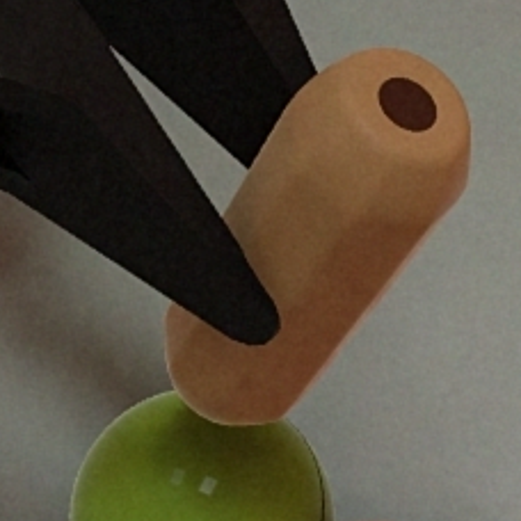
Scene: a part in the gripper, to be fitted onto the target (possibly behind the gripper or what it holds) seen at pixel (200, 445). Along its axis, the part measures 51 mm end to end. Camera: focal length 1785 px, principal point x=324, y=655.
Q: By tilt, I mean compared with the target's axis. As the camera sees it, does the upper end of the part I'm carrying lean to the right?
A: Yes

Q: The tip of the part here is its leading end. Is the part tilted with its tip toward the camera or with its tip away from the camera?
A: It's tilted 5° with its tip away from the camera.

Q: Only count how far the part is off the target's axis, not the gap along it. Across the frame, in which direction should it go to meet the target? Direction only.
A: left

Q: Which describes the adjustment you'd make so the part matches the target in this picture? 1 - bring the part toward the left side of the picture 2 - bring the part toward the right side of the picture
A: 1
